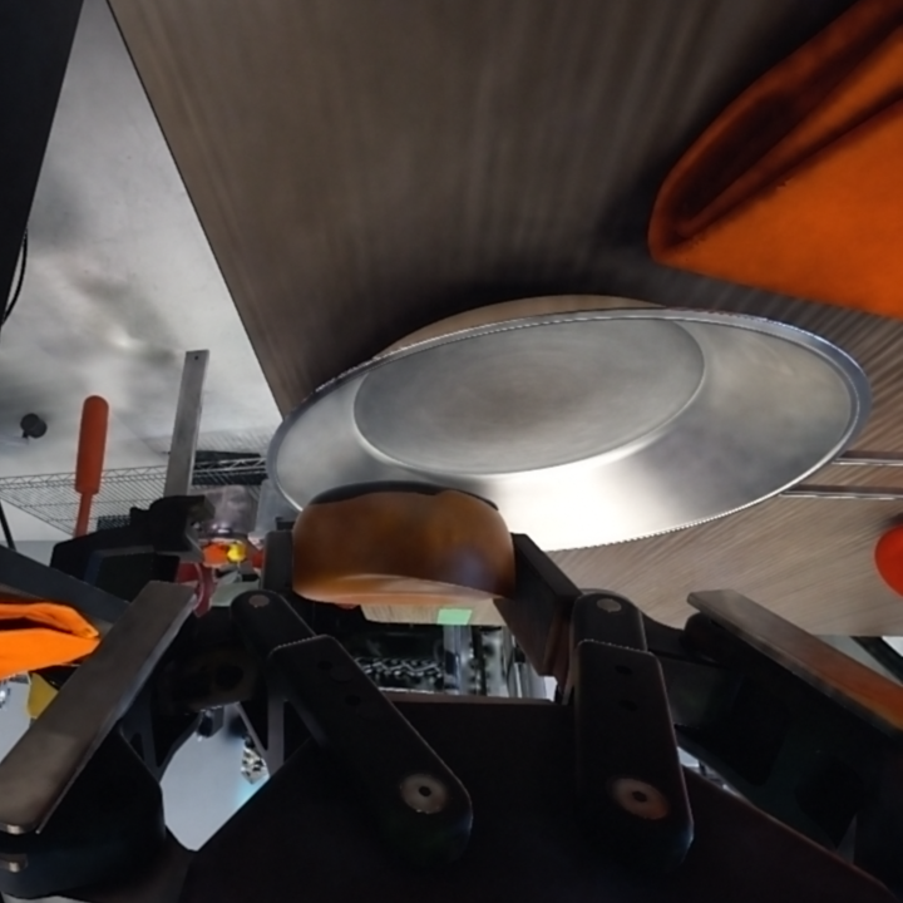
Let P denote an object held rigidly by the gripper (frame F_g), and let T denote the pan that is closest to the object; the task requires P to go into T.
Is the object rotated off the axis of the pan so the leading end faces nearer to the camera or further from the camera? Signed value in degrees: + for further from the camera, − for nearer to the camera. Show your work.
Leading end at [399, 498]
20 mm back along its center line: [398, 568]
If it were straight, that would be at [399, 566]
The difference has a component of 2.7 px further from the camera
At about 1.05 px/mm, that's 2.7 / 1.05 = 2.6 mm
Its tail end leans asin(2.6 / 20) = 7° that way, so its leading end points nearer to the camera
So: -7
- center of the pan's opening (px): [514, 479]
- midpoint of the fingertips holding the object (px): [390, 557]
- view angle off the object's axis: 75 degrees
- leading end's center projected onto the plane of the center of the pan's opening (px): [398, 482]
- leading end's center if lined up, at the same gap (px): [516, 496]
